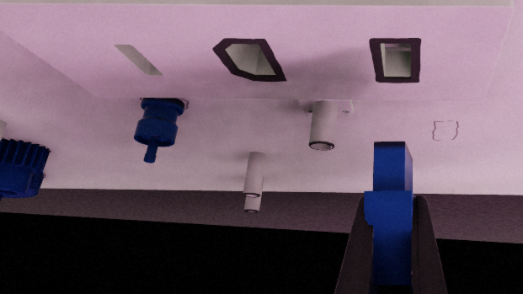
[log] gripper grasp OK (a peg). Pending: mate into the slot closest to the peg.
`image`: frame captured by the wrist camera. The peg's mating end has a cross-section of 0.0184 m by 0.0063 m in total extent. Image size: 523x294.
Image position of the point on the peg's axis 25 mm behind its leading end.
(393, 274)
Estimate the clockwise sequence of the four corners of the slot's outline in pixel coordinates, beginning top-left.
(379, 43), (411, 43), (411, 79), (383, 79)
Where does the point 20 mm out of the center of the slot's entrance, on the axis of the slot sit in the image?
(394, 138)
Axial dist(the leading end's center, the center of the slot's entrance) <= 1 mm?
No
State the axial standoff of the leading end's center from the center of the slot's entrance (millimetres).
24.8 mm
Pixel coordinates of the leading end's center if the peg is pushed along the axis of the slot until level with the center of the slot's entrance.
(397, 51)
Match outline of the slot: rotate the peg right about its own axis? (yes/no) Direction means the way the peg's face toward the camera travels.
Yes
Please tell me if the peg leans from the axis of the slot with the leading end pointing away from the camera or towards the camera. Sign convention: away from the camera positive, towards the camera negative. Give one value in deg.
-5
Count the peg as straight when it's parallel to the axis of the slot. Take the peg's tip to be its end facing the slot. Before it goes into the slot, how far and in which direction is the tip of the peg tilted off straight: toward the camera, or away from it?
5° toward the camera
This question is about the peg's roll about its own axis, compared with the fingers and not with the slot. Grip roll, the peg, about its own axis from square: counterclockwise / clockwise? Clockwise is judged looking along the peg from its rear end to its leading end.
Counterclockwise
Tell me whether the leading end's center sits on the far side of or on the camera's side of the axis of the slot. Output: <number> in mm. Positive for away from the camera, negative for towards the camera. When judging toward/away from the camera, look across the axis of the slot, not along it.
-5.9
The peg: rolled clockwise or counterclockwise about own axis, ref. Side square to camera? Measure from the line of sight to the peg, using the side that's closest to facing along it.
Counterclockwise
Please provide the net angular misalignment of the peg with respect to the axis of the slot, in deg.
5°
